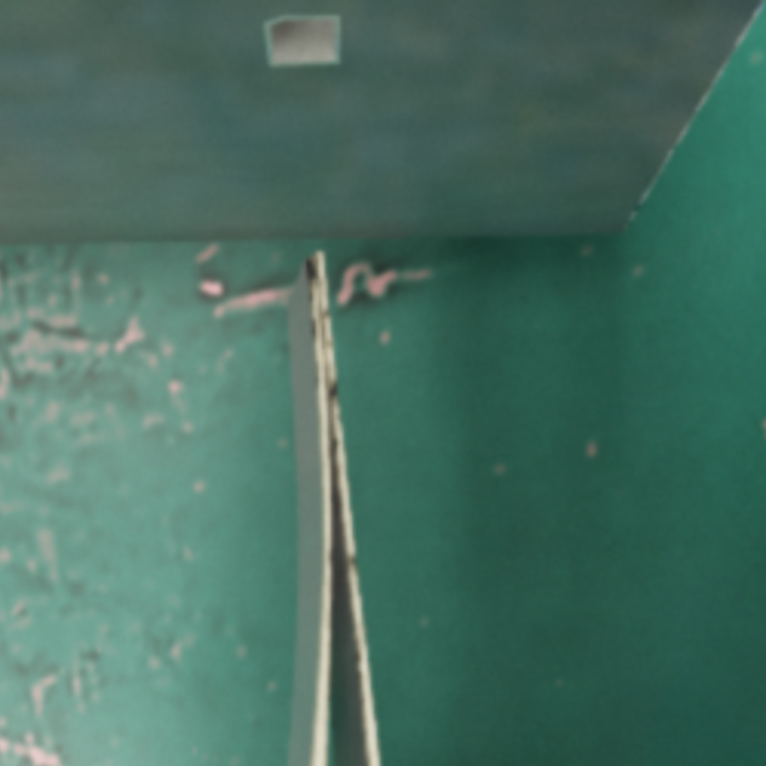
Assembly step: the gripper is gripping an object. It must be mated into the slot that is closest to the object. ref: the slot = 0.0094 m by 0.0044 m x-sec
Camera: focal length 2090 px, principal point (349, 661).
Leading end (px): (305, 275)
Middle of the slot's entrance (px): (303, 41)
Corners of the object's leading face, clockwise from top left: (306, 248), (325, 251), (304, 300), (286, 298)
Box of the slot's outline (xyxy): [269, 18, 335, 62]
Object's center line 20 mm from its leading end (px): (313, 537)
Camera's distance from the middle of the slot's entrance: 15.1 cm
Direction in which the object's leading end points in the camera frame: [-0.04, -0.92, 0.40]
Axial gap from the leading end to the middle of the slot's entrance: 16.6 mm
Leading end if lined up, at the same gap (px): (307, 280)
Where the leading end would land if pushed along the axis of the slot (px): (300, 34)
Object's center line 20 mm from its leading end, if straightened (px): (311, 568)

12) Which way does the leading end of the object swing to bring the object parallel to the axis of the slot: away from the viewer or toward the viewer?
Toward

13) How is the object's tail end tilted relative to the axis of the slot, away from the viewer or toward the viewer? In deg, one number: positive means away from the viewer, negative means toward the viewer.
-22

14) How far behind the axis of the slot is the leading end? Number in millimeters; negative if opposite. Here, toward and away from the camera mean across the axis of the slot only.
-1.6

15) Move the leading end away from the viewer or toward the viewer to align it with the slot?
Away

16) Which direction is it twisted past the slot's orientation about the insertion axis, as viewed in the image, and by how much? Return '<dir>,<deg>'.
clockwise,15
